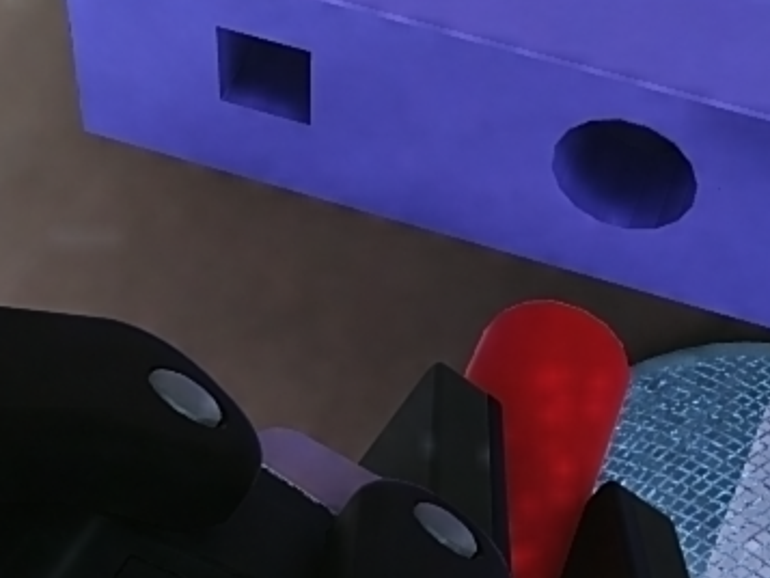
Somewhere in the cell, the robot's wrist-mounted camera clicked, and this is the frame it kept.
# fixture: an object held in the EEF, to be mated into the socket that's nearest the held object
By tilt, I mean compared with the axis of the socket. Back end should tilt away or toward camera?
away
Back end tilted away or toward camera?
toward
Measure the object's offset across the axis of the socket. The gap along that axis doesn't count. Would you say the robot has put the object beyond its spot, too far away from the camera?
No
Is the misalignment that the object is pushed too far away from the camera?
No
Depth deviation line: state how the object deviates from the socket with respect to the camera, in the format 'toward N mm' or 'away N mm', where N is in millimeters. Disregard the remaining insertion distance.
toward 4 mm
